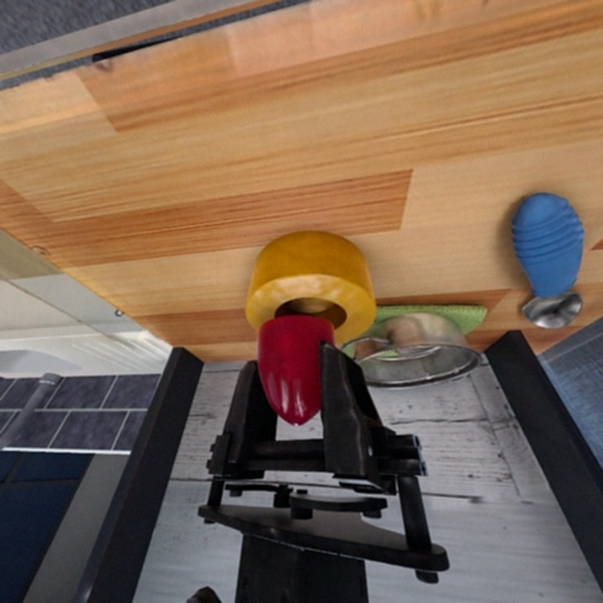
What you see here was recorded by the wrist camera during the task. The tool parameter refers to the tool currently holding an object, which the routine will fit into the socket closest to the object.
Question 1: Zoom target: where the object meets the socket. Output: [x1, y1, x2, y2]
[190, 200, 440, 450]
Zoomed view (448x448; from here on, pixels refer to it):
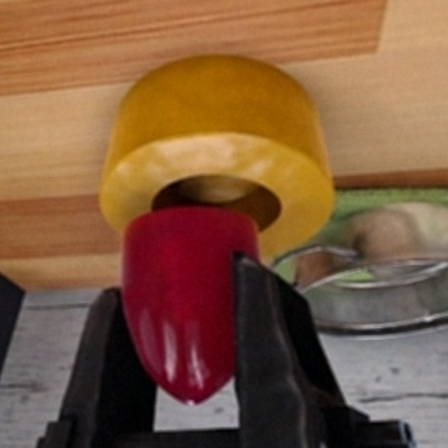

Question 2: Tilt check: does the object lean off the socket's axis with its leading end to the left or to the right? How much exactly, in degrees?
left, 5 degrees

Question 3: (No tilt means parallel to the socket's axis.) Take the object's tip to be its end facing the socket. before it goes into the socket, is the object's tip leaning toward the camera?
yes

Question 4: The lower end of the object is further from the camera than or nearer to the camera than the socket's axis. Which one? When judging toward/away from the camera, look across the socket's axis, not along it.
nearer

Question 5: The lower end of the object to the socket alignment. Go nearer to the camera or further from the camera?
further

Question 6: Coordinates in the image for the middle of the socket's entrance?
[215, 214]

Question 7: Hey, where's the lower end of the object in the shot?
[189, 235]

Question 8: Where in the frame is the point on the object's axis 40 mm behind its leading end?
[196, 378]

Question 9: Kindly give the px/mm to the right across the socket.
3.0

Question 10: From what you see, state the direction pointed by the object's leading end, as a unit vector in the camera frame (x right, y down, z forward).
[-0.06, -0.87, 0.49]

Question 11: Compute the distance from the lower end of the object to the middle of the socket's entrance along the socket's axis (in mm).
10 mm

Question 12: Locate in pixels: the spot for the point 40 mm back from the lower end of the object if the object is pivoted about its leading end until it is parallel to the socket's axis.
[182, 376]

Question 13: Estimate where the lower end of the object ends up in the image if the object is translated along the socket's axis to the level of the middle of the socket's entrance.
[191, 208]
